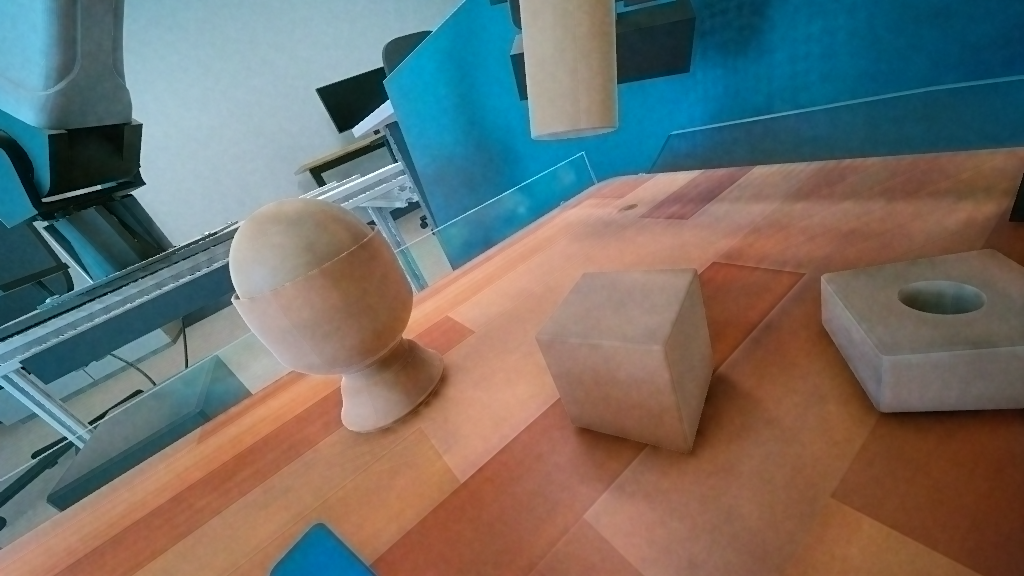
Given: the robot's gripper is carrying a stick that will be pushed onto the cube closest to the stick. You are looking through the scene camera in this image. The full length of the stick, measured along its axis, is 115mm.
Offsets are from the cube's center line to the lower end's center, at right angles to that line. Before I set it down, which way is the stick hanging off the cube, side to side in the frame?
Right
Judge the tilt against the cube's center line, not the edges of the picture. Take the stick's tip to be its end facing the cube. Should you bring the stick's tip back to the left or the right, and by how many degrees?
The right, 13.9°
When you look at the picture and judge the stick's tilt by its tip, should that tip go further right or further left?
The tip should go further right.
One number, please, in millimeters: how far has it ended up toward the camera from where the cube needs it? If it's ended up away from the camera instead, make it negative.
+2 mm
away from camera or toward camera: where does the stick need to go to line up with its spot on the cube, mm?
away from camera, 2 mm
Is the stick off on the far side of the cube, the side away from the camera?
No
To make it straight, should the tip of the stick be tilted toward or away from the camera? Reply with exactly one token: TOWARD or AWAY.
AWAY
